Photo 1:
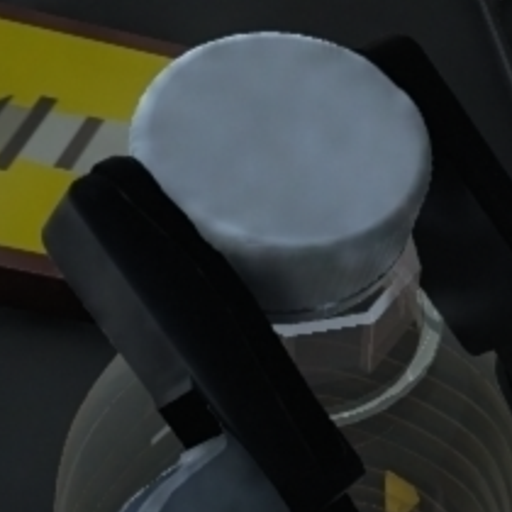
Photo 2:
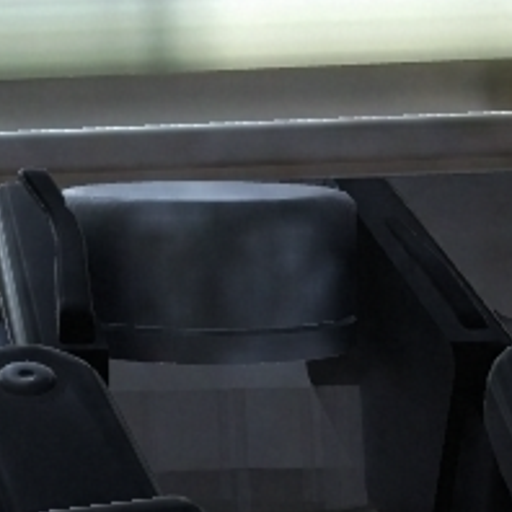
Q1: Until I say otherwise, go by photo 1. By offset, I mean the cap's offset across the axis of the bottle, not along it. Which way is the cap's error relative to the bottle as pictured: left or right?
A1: Left
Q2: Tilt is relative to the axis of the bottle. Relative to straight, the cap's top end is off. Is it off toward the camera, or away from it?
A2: toward
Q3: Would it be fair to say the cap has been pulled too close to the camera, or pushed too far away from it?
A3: pushed
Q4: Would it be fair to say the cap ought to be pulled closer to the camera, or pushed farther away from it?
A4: pulled
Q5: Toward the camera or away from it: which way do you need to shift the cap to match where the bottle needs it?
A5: Toward
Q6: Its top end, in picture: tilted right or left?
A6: right
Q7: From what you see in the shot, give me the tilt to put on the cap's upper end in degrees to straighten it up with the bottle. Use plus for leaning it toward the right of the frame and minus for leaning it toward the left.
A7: -7°
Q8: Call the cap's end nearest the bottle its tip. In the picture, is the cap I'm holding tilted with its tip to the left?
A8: Yes
